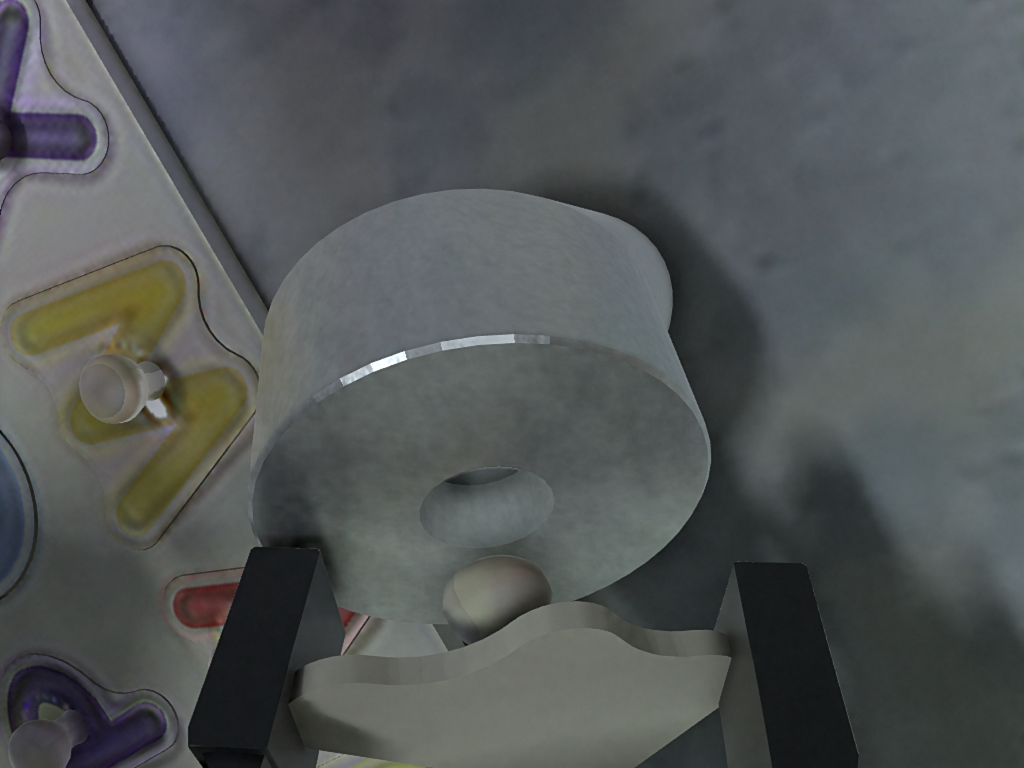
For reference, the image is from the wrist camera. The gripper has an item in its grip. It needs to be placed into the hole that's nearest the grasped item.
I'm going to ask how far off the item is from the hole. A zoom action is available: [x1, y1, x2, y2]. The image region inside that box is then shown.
[310, 400, 650, 740]
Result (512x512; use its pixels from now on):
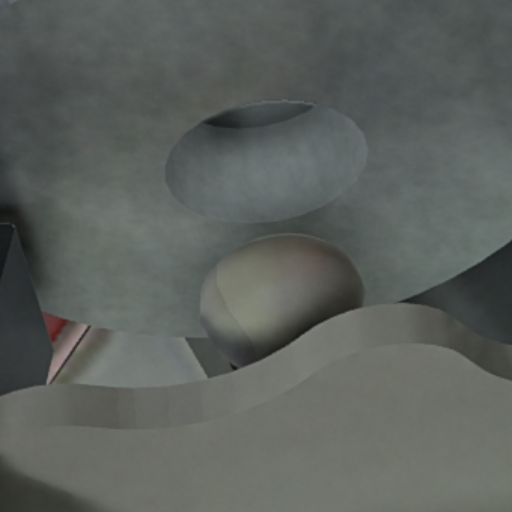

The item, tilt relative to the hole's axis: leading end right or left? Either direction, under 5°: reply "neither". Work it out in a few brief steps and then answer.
Leading end at (275, 263)
10 mm back along its center line: (295, 377)
If it were straight, that would be at (293, 383)
The difference has a component of 3.3 px right
At about 13.97 px/mm, that's 3.3 / 13.97 = 0.2 mm
Its back end leans asin(0.2 / 10) = 1° that way, so its leading end points left
Answer: neither

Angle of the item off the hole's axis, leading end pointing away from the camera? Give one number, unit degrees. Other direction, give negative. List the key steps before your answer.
If it were straight, the item would be seen about 59° from end-on
It's seen about 54° from end-on
Its back end leans 59 - 54 = 5° closer to the camera, so its leading end points farther from the camera
Answer: 5

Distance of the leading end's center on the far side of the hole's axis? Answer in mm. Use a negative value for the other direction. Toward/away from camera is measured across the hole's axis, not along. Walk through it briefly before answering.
Leading end at (275, 263), hole at (267, 165)
Gap along the axis ≈ 2.9 mm
Pushed straight in, it lands at (270, 230)
Its miss has a component of 65.4 px farther from the camera
Scale that way ≈ 7.43 px/mm
Offset = 65.4 / 7.43 = 8.8 mm
Answer: 8.8

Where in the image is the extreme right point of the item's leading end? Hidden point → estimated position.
(343, 250)

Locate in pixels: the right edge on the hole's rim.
(368, 149)

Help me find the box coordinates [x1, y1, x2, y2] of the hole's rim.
[164, 99, 368, 223]

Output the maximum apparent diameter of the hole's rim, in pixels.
205 px

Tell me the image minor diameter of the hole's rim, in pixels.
121 px

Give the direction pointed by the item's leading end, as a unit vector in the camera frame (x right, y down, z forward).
[-0.16, -0.65, 0.75]

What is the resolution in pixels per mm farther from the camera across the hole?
7.9
